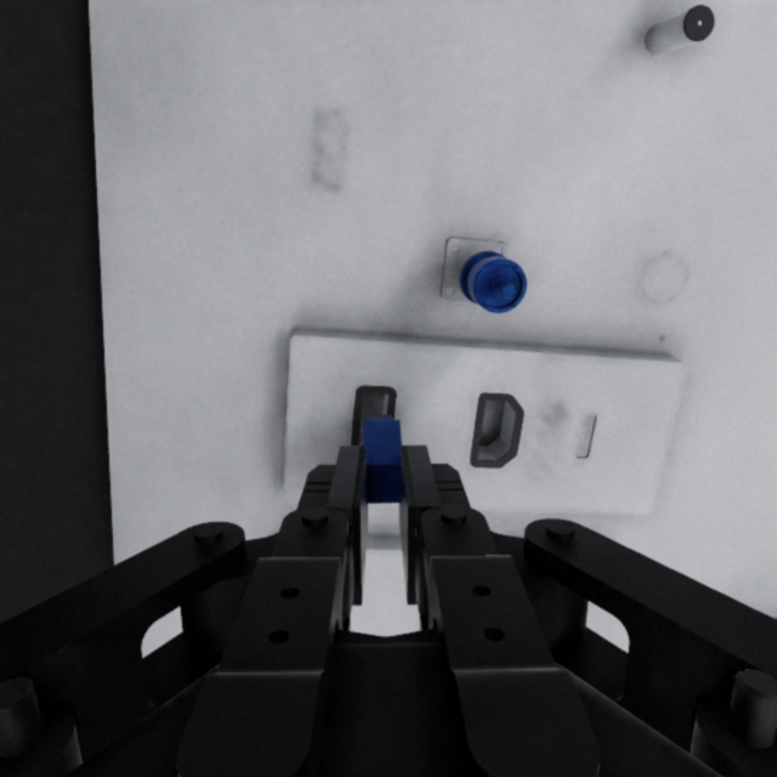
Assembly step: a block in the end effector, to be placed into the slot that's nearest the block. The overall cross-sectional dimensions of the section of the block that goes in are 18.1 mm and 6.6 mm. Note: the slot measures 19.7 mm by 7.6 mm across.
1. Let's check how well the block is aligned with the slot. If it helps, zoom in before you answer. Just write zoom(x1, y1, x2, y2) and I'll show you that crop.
zoom(310, 400, 480, 570)
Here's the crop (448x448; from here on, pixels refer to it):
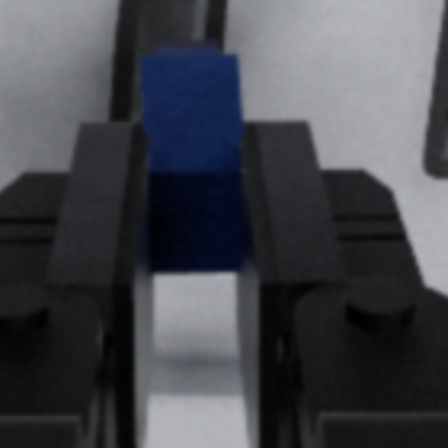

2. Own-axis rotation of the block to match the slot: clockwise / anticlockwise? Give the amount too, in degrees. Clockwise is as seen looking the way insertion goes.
Clockwise, 6 degrees

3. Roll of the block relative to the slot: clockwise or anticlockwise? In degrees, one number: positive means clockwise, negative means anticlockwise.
-6

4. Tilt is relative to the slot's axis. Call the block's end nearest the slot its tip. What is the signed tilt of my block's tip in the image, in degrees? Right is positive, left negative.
3°

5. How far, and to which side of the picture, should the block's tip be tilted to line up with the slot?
3° to the left

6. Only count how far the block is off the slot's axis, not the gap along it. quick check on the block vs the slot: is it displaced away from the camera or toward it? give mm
away from the camera, 3.0 mm

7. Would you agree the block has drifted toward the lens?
No

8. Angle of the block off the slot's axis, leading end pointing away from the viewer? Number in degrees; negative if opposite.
4

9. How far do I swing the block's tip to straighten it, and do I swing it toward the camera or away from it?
4°, toward the camera

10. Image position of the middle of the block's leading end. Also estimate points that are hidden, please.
(188, 121)

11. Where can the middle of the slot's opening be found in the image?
(167, 69)

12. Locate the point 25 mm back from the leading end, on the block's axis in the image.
(194, 213)

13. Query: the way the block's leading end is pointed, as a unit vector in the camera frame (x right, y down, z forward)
[-0.04, -0.25, 0.97]

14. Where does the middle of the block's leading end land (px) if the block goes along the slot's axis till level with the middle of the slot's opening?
(181, 92)

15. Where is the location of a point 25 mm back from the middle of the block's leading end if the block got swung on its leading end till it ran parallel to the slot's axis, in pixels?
(213, 227)
